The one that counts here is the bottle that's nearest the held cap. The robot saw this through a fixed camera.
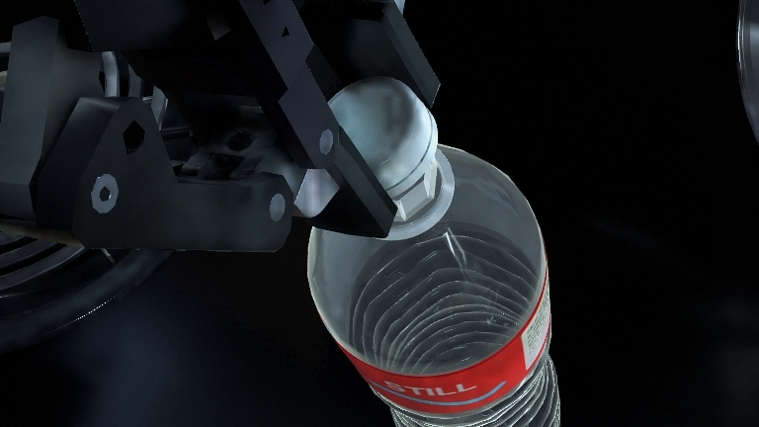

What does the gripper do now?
Tilt the held cap's tail end 12.8 deg to the right and 6.6 deg toward the viewer, pivoting on its lower end. Then guide it straight on.

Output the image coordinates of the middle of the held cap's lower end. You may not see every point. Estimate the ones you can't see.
x=384, y=150

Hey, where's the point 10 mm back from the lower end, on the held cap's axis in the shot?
x=365, y=127

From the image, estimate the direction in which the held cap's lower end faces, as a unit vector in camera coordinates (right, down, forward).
[0.42, 0.48, 0.77]

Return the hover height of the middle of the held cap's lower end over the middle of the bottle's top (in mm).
5.2

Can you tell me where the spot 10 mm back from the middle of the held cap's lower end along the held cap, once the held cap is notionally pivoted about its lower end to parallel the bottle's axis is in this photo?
x=375, y=126

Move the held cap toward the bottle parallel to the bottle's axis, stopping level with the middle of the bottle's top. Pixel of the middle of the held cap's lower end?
x=388, y=161
